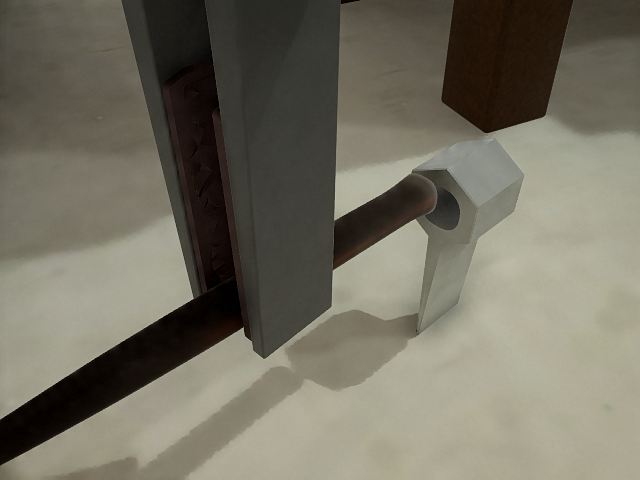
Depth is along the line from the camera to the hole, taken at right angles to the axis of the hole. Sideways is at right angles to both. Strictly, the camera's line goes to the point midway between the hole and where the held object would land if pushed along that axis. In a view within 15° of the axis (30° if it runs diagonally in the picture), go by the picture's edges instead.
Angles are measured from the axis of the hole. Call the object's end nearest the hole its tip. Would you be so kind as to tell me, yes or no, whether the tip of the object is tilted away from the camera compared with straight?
Yes
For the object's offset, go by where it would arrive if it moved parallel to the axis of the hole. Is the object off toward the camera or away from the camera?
toward the camera
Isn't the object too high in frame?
Yes
